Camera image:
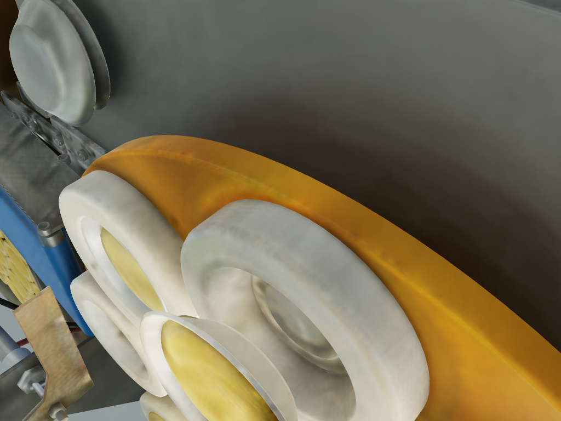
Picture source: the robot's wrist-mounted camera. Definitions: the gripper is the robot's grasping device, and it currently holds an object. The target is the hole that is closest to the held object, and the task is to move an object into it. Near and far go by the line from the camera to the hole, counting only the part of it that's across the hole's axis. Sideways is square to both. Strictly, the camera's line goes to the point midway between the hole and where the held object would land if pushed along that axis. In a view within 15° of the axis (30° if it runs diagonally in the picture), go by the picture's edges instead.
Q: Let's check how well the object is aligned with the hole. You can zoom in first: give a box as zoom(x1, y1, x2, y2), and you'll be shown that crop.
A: zoom(150, 171, 400, 421)
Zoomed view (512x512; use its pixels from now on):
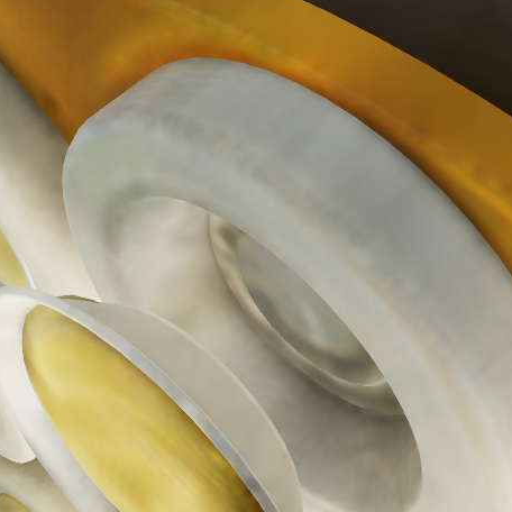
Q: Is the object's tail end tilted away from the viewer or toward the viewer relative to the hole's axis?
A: Toward
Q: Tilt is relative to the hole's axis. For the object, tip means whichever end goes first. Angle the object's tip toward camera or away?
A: toward
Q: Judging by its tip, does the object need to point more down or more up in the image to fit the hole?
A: down
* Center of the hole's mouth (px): x=258, y=362
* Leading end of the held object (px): x=193, y=414
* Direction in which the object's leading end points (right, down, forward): [0.63, -0.51, 0.58]
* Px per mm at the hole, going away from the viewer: 2.2
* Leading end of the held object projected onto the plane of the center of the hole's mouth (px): x=253, y=355
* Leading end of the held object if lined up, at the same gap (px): x=197, y=421
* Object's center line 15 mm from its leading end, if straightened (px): x=128, y=477
